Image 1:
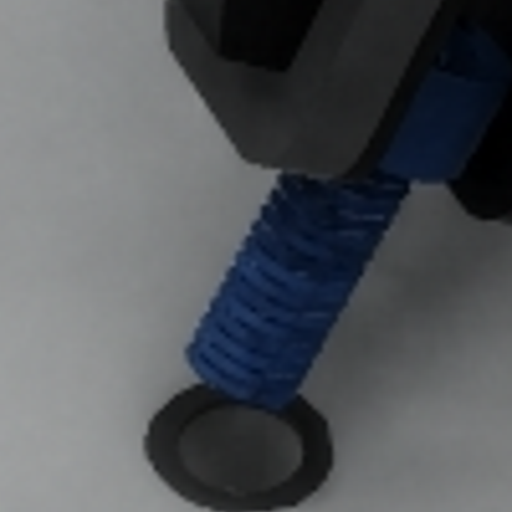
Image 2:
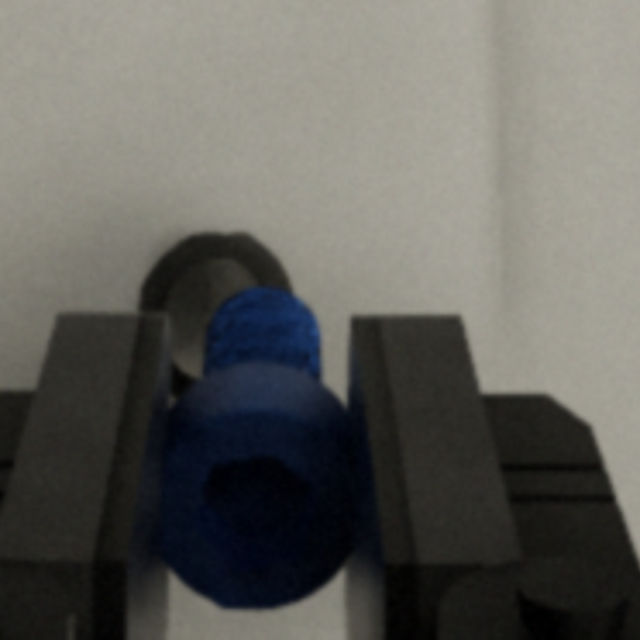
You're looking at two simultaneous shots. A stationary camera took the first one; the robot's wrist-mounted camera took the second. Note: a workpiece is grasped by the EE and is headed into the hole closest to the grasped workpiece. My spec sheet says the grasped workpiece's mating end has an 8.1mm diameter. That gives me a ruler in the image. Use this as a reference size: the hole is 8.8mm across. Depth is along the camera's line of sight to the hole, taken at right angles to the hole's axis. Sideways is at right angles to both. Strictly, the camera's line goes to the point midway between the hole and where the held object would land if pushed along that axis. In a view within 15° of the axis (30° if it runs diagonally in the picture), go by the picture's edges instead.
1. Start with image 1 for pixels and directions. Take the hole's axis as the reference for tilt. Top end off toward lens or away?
away
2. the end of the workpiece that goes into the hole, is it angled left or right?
left
